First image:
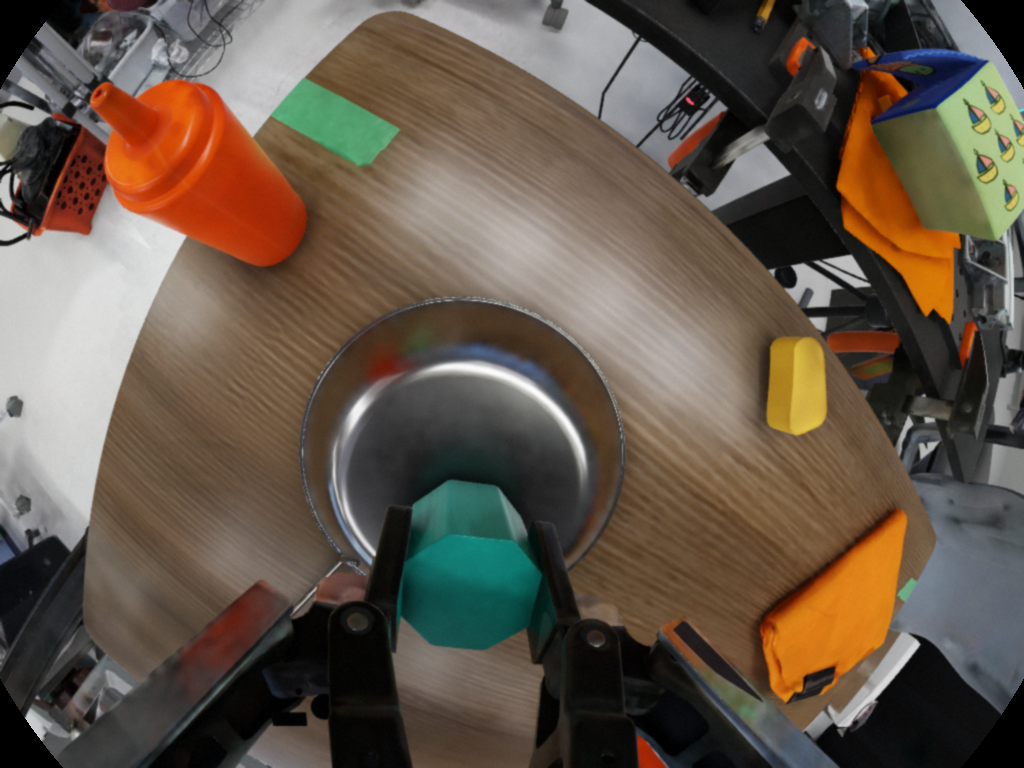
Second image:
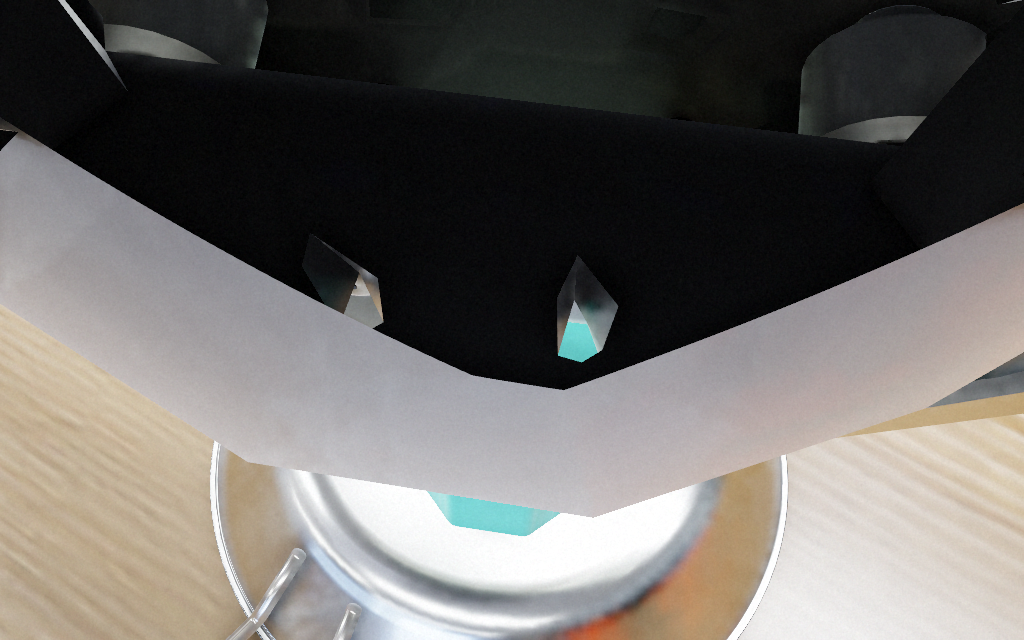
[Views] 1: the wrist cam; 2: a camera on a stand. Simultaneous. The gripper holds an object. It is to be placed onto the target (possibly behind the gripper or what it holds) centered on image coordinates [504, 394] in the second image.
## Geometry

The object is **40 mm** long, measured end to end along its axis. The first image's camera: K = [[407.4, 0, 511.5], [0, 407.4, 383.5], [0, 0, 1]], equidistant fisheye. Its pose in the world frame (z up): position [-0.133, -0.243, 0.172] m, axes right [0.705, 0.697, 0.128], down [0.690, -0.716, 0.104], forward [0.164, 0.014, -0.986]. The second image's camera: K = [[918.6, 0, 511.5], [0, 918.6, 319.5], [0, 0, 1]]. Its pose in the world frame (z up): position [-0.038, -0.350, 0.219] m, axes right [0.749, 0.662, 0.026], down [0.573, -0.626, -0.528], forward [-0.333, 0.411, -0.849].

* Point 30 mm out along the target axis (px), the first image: (466, 531)
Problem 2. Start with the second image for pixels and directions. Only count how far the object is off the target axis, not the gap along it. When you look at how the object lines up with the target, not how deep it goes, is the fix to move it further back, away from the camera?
Yes
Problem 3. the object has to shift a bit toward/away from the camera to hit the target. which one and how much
away, 13.6 mm
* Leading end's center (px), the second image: (505, 446)
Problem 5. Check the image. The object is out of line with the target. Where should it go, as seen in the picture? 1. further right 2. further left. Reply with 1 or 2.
2
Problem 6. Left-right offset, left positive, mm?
-0.8 mm
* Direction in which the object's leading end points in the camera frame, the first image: [-0.14, -0.10, 0.98]
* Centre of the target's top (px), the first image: (464, 492)
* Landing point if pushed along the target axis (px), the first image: (464, 527)
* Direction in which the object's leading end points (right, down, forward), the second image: [-0.04, 0.53, 0.85]
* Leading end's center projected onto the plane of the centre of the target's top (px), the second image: (505, 452)
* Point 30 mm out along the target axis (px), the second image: (507, 322)
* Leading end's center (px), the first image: (464, 531)
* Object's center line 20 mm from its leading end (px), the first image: (467, 559)
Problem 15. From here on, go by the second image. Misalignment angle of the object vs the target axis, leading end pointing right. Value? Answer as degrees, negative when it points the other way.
-1
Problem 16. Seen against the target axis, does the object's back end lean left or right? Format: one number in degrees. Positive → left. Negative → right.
-1
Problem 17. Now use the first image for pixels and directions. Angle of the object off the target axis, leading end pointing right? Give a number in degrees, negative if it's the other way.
-1
